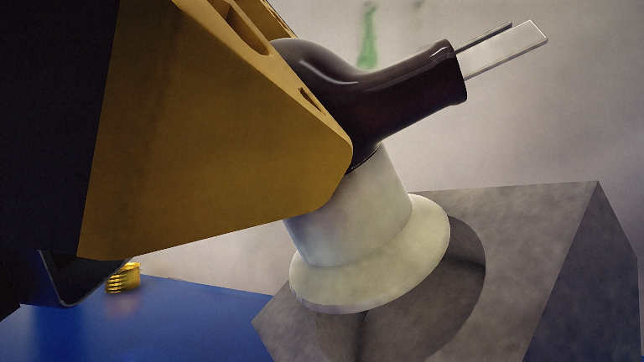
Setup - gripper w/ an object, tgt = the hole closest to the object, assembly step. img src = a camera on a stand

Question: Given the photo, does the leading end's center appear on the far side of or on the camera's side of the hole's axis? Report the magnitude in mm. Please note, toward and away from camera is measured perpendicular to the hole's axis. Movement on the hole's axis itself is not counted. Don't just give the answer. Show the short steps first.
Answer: Leading end at (364,245), hole at (388,278)
Gap along the axis ≈ 6.4 mm
Pushed straight in, it lands at (376,260)
Its miss has a component of 20.7 px away from the camera
Scale that way ≈ 2.12 px/mm
Offset = 20.7 / 2.12 = 9.8 mm
Final answer: far side, 9.8 mm
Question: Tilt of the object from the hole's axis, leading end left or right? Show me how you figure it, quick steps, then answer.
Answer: Leading end at (364,245)
20 mm back along its center line: (335,189)
If it were straight, that would be at (323,196)
The difference has a component of 13.6 px right
At about 3.59 px/mm, that's 13.6 / 3.59 = 3.8 mm
Its tail end leans asin(3.8 / 20) = 11° that way, so its leading end points left
Final answer: left
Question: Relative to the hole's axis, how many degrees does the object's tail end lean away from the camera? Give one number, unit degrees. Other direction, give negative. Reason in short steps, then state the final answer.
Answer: If it were straight, the object would be seen about 61° from end-on
It's seen about 57° from end-on
Its tail end leans 61 - 57 = 4° towards the camera, so its leading end points away from the camera
Final answer: -4
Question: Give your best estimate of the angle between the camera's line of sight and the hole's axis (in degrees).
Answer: 54°
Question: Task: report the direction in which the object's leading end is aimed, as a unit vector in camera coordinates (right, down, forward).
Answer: [0.44, 0.85, 0.30]
